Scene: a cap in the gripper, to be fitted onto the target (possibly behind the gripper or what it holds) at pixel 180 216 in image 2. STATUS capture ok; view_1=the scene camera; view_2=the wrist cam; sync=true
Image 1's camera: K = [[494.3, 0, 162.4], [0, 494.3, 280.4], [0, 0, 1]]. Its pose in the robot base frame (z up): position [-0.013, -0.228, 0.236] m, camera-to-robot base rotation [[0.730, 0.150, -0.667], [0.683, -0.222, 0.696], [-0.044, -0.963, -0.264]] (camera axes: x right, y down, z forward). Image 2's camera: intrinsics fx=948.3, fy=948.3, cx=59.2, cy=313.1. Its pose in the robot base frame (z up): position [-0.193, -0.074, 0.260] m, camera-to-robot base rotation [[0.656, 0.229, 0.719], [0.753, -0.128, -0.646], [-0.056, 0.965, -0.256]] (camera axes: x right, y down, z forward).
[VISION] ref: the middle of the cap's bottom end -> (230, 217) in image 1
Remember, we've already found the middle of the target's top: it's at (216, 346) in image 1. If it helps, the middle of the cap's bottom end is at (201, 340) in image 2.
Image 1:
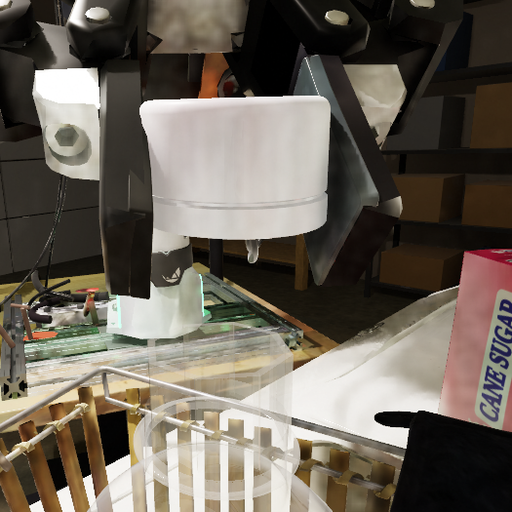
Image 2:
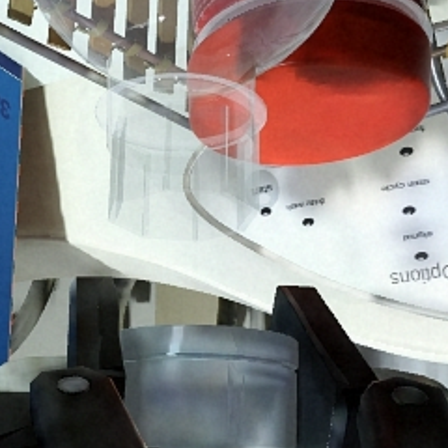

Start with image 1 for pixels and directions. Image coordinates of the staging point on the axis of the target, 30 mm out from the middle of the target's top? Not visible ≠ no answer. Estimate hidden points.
(213, 176)

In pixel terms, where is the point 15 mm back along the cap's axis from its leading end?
(232, 126)

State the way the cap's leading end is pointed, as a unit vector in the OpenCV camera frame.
[0.03, 0.94, 0.34]

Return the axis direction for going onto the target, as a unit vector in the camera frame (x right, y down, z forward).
[0.04, 0.96, 0.26]

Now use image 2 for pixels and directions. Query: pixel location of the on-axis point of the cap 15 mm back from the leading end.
(199, 431)

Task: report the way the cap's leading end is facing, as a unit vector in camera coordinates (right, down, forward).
[0.05, -0.98, 0.18]

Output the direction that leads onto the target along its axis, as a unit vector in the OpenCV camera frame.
[0.06, -0.97, 0.26]

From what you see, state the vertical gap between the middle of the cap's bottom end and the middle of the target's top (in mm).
22.7 mm

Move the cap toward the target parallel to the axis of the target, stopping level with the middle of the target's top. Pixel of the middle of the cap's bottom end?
(203, 211)

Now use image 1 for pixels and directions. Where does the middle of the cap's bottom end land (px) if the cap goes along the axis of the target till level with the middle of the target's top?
(231, 338)

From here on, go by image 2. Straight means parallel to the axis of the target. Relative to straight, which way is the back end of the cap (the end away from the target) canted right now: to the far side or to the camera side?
Far side

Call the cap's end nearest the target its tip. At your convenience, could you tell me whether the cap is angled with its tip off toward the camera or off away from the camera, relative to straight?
Toward

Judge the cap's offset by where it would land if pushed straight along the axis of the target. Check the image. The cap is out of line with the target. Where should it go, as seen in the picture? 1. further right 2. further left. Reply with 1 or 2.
2

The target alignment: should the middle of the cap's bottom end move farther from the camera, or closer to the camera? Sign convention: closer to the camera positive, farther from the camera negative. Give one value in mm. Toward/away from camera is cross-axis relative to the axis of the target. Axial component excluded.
-2.7

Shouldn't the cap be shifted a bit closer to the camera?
No
